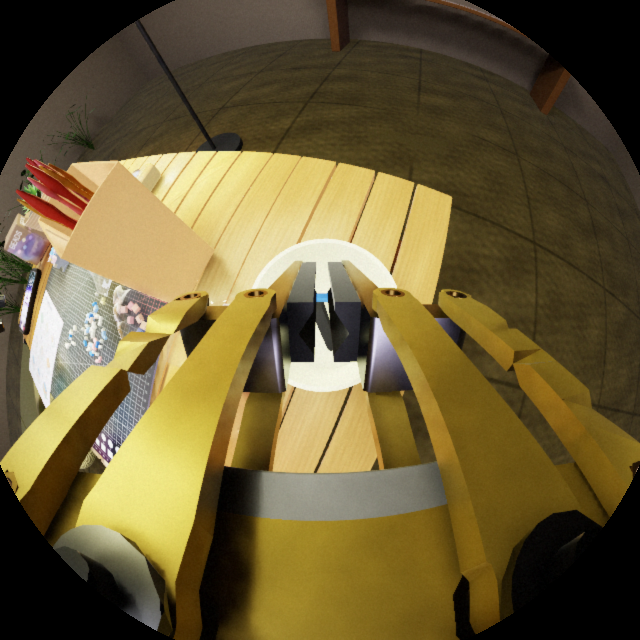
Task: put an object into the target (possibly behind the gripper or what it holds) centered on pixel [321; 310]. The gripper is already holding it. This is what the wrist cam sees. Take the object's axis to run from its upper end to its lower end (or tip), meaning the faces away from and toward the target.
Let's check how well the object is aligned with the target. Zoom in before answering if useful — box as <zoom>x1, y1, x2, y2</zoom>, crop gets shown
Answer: <zoom>180, 120, 490, 430</zoom>
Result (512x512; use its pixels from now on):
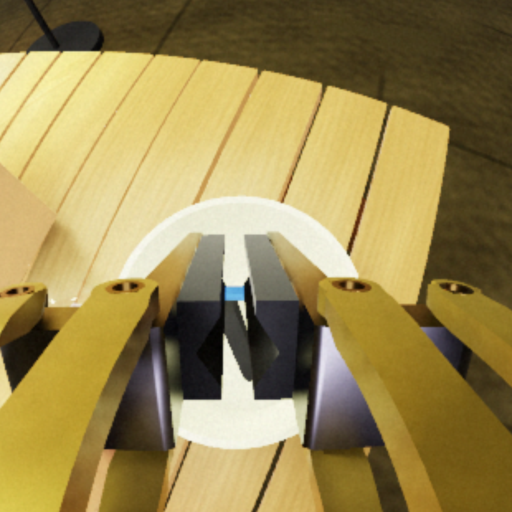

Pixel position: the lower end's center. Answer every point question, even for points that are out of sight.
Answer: (234, 294)

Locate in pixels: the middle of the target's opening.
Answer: (234, 314)

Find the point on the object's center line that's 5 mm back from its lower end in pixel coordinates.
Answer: (234, 290)

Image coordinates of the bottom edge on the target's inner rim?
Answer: (234, 440)

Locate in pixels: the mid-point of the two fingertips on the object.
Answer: (234, 265)

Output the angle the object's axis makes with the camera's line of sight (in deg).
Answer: 15

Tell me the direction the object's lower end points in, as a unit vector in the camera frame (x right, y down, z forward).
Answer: [0.01, 0.18, 0.98]

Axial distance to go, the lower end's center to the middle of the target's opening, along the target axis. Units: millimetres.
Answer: Can't tell exactly from nearly end-on: roughly 0 to 12 mm. A side view would help.

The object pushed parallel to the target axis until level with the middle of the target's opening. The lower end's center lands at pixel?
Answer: (236, 299)

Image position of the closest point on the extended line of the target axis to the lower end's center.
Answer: (232, 310)

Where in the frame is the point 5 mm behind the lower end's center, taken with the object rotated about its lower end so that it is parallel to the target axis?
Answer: (233, 290)

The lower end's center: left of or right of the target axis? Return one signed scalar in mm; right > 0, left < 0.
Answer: 0.8

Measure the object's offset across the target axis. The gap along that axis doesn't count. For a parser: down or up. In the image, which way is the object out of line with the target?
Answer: up

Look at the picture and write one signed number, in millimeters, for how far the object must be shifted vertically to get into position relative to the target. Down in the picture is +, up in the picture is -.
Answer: +5.4 mm

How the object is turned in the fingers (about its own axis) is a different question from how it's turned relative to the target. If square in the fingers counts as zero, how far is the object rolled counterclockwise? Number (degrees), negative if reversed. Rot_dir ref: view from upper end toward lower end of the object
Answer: -1

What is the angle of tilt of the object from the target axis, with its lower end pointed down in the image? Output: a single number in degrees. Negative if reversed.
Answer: 0

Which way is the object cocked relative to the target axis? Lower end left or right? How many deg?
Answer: 6° left
